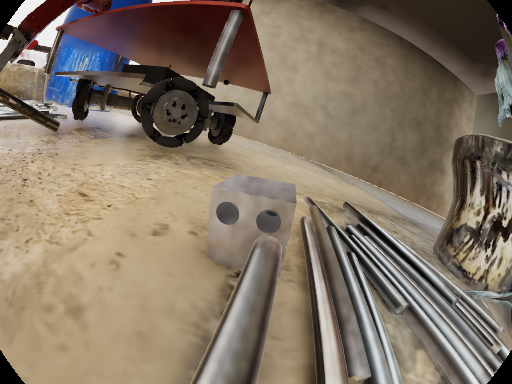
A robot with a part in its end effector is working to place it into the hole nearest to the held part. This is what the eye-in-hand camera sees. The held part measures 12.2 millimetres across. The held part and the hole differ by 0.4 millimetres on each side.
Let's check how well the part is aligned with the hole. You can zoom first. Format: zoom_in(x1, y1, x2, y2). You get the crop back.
zoom_in(220, 190, 340, 310)
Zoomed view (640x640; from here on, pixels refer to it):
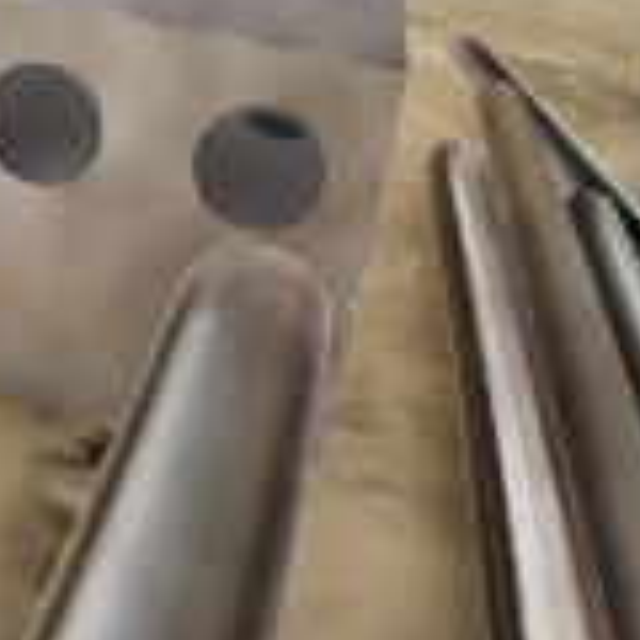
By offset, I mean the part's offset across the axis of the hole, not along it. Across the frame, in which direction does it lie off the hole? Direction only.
right
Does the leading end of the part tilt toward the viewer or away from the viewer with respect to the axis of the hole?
toward
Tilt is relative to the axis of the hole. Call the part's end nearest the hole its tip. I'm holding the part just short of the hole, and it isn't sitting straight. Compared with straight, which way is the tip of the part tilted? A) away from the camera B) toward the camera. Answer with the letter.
B
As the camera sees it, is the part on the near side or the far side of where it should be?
the far side
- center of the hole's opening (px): [258, 170]
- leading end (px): [254, 306]
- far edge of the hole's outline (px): [241, 229]
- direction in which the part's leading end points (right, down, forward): [0.19, -0.24, 0.95]
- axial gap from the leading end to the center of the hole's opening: 2.31 cm
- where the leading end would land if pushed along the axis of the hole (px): [282, 199]
